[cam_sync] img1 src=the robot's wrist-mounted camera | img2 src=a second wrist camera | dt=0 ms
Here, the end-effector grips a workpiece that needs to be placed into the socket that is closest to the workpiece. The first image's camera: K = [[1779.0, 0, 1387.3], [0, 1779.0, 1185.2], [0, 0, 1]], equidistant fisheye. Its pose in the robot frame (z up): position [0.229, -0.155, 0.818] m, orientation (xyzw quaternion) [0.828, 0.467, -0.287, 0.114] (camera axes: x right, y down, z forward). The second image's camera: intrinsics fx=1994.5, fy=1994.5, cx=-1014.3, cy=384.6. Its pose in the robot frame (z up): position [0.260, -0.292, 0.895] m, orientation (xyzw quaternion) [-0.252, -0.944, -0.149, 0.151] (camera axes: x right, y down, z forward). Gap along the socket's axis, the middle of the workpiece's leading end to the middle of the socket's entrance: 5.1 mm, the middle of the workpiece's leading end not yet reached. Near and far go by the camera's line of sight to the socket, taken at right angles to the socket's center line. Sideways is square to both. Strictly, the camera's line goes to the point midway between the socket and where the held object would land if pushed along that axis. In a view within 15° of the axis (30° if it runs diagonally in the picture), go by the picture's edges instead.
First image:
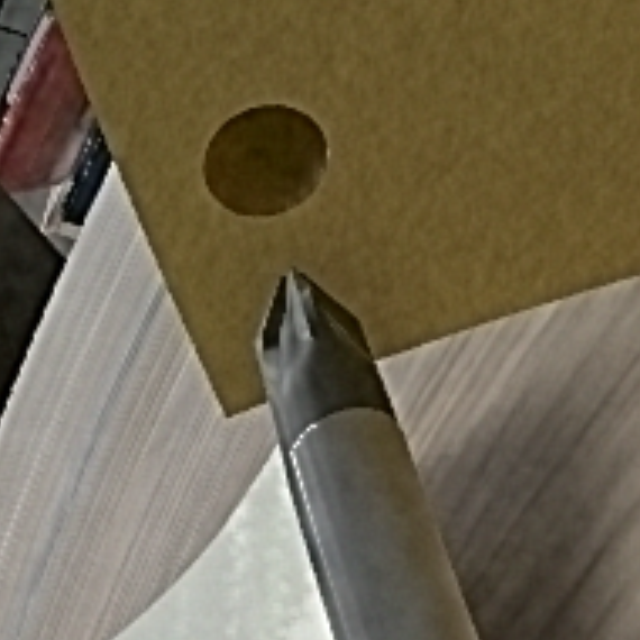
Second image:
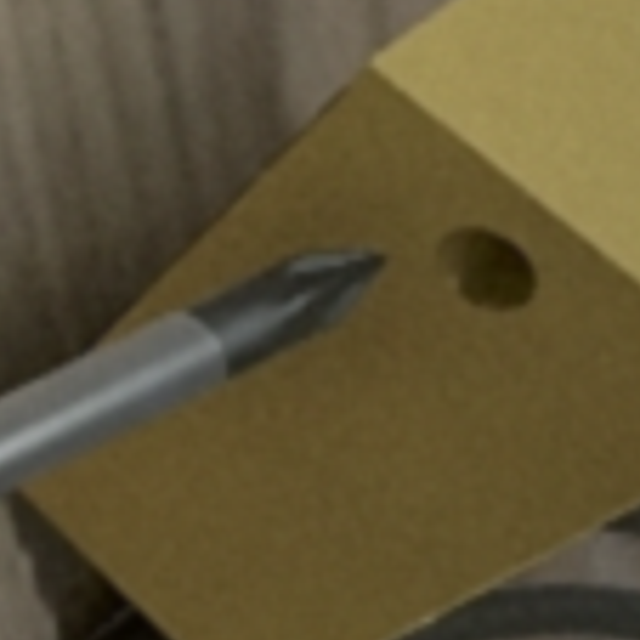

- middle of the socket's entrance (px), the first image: (265, 161)
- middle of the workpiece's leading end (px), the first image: (292, 276)
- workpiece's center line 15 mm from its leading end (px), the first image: (345, 453)
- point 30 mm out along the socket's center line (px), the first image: (241, 487)
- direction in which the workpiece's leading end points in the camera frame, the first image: [-0.51, -0.84, 0.17]
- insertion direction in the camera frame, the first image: [-0.40, -0.84, 0.37]
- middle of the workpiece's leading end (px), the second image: (379, 257)
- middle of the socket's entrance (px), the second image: (484, 269)
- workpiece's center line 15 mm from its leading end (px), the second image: (197, 349)
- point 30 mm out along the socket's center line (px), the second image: (196, 487)
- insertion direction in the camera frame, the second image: [0.83, -0.52, 0.21]
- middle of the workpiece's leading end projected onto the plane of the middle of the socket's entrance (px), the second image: (426, 223)
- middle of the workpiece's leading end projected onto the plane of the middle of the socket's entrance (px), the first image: (294, 231)

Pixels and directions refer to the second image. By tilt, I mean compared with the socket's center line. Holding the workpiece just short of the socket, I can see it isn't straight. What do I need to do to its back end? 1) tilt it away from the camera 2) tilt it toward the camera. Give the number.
2

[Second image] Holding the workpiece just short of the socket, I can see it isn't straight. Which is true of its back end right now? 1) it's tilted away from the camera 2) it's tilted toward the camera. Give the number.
1

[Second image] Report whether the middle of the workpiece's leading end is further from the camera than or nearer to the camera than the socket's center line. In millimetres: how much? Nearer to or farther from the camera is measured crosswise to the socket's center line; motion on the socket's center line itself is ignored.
0 mm

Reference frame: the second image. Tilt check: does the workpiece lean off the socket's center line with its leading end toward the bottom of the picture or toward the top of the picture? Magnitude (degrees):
10° down
